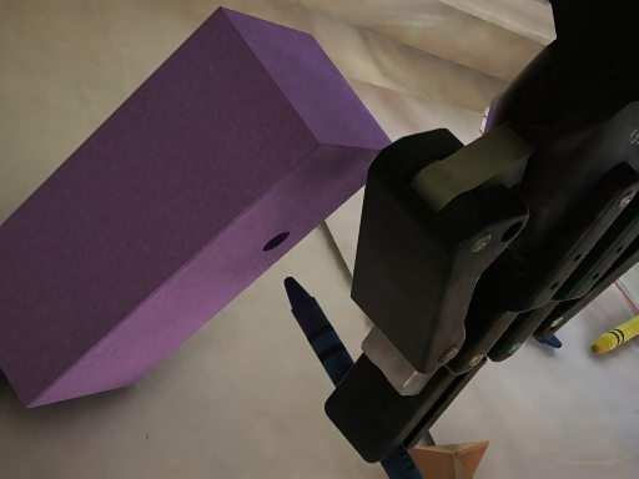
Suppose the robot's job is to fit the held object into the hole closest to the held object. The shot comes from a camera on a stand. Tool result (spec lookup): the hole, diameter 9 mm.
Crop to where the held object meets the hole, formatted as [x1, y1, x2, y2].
[200, 210, 370, 380]
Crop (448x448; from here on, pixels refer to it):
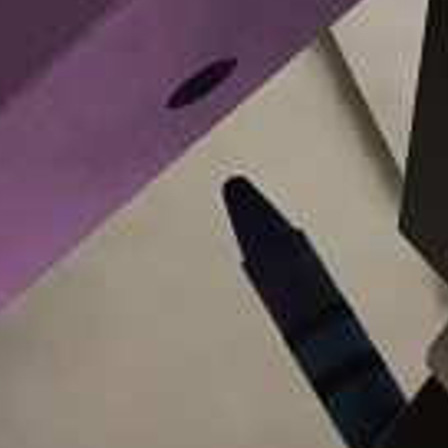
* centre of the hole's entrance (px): (201, 83)
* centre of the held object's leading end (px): (230, 178)
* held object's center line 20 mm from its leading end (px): (323, 333)
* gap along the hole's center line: 8.3 mm
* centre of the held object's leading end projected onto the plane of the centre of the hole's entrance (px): (188, 118)
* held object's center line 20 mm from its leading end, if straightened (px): (335, 328)
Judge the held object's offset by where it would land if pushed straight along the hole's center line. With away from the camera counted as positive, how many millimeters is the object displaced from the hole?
8.4 mm
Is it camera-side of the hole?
No.
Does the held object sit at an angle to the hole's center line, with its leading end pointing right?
yes
